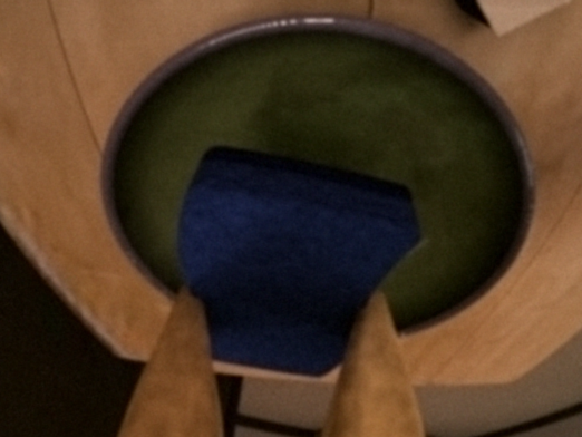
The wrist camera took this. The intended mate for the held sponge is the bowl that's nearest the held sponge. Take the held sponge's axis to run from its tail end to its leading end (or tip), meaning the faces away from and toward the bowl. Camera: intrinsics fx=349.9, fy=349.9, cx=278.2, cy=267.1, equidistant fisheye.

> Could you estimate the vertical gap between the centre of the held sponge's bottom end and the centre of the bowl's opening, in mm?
19.4 mm
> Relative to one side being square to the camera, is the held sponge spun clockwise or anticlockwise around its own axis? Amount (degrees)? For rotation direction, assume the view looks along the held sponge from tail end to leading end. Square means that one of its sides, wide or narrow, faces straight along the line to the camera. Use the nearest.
Clockwise, 2°
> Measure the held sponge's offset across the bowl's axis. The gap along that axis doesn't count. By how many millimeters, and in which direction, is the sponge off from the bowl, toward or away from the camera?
8.3 mm toward the camera
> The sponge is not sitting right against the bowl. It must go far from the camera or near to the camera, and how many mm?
Far from the camera, by 8.3 mm.
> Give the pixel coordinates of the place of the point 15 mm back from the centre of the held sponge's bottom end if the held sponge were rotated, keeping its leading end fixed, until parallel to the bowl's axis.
(279,303)
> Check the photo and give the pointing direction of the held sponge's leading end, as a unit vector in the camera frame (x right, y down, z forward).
[0.11, -0.78, 0.61]
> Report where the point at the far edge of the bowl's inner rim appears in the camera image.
(301,344)
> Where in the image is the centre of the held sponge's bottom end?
(283,273)
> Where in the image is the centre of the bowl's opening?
(314,252)
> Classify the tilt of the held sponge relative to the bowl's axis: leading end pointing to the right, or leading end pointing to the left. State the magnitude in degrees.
0°
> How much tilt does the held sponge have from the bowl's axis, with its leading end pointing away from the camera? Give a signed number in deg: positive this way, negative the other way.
1
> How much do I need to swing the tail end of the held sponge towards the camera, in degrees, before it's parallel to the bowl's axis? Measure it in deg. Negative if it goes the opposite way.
-1
